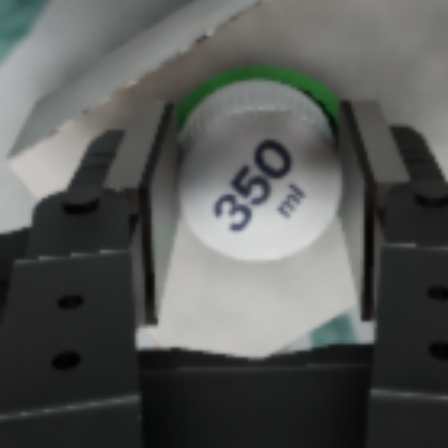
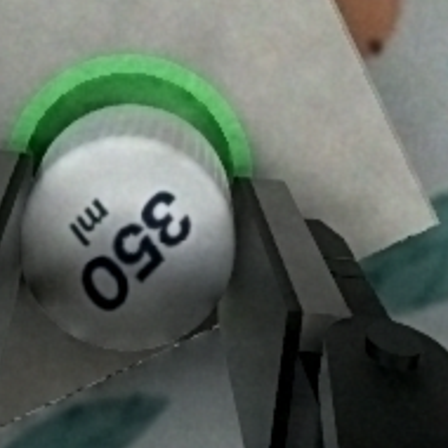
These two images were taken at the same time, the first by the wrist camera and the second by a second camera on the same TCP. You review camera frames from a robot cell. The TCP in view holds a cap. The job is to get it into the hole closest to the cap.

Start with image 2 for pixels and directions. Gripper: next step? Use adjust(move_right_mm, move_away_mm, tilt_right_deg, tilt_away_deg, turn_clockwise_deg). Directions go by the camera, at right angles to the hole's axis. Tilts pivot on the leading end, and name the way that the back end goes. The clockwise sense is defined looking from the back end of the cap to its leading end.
adjust(-0.8, -2.4, 1, -2, 0)
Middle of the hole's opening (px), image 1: (260, 159)
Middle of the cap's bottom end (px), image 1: (256, 153)
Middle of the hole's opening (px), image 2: (128, 178)
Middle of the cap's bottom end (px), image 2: (131, 200)
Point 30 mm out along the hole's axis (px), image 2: (118, 272)
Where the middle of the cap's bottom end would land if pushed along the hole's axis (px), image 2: (131, 195)
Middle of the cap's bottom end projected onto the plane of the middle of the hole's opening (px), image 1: (256, 148)
